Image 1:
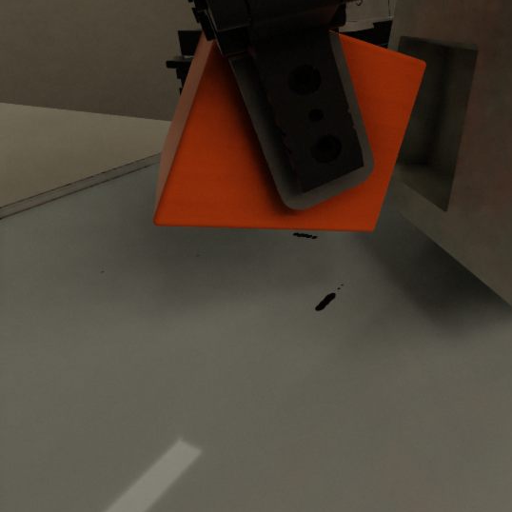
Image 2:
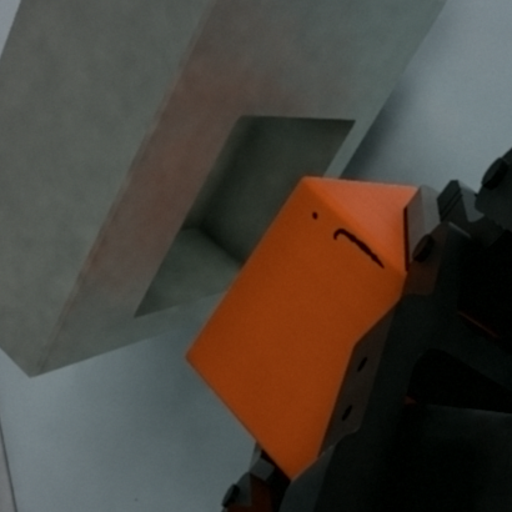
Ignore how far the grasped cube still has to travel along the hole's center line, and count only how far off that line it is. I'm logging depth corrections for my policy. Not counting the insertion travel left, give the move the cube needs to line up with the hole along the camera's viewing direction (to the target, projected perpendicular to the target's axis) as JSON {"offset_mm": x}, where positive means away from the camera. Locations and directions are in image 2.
{"offset_mm": -7.8}

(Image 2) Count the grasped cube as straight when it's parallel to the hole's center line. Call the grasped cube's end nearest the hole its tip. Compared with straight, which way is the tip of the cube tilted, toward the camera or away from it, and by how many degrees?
Away from the camera, 5°

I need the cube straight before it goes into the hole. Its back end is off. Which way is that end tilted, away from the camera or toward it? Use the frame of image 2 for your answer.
Toward the camera.

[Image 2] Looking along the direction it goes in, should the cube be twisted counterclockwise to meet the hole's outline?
Yes.

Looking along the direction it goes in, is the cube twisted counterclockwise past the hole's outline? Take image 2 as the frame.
No.

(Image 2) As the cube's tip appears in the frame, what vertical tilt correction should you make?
Tip tilted down

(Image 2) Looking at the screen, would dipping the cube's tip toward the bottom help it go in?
Yes

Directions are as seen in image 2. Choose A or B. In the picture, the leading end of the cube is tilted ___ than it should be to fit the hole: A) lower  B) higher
B

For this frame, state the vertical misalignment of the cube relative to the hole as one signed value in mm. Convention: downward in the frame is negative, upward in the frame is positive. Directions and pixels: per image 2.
-1.4 mm
